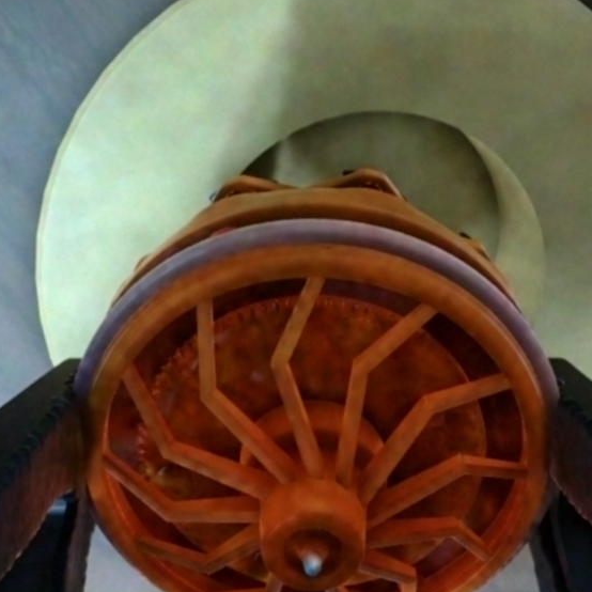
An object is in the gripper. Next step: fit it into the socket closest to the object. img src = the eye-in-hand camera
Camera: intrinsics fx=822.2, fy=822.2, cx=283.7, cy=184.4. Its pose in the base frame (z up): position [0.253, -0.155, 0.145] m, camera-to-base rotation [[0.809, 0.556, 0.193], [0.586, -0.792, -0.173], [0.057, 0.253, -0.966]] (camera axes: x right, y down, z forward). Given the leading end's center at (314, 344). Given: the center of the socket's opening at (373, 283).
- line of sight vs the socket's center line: 23°
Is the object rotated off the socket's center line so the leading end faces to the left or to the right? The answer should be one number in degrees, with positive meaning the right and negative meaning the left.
7
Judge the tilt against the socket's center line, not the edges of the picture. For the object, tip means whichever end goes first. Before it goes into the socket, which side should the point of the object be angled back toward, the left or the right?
It should be angled back toward the left.
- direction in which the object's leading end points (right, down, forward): [0.04, -0.34, 0.94]
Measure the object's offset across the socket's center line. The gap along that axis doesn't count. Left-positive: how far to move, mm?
-10.6 mm
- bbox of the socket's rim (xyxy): [198, 111, 544, 438]
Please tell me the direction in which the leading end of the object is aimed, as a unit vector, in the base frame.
[0.02, 0.13, -0.99]
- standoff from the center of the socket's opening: 20.2 mm
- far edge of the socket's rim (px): (419, 430)
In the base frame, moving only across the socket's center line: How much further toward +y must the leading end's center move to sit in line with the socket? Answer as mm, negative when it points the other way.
6.6
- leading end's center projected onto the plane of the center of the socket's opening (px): (301, 286)
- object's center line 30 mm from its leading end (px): (312, 509)
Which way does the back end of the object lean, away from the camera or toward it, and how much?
Away from the camera, 3 degrees.
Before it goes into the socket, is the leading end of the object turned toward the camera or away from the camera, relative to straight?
toward
